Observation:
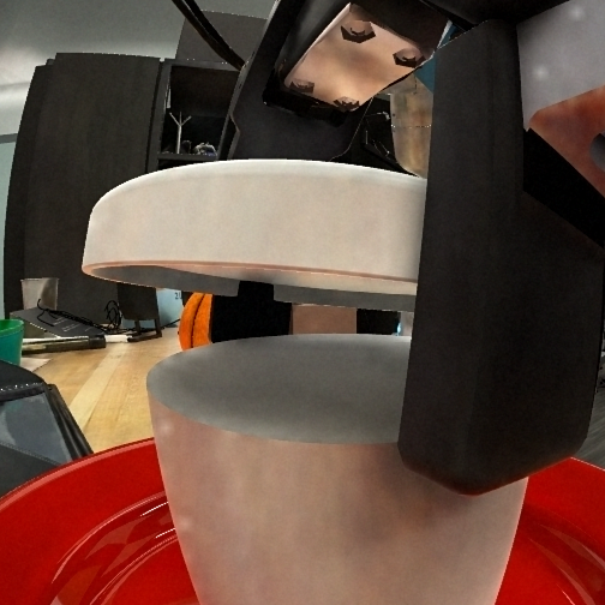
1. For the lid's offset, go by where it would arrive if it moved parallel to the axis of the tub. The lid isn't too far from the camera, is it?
No, it isn't.
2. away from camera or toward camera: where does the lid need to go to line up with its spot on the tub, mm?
away from camera, 4.3 mm
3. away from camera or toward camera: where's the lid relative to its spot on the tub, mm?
toward camera, 4.3 mm
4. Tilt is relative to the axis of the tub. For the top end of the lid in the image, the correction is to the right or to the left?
left
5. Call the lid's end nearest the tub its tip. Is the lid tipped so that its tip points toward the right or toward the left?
Its tip points toward the left.
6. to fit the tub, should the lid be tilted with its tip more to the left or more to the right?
right
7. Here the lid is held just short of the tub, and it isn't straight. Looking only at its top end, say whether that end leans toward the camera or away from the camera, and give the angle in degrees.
Away from the camera, 6°
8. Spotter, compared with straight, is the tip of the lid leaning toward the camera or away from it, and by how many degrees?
Toward the camera, 6°
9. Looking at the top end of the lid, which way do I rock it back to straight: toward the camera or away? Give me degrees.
Toward the camera, 6°
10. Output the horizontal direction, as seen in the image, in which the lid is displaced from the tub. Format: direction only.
left
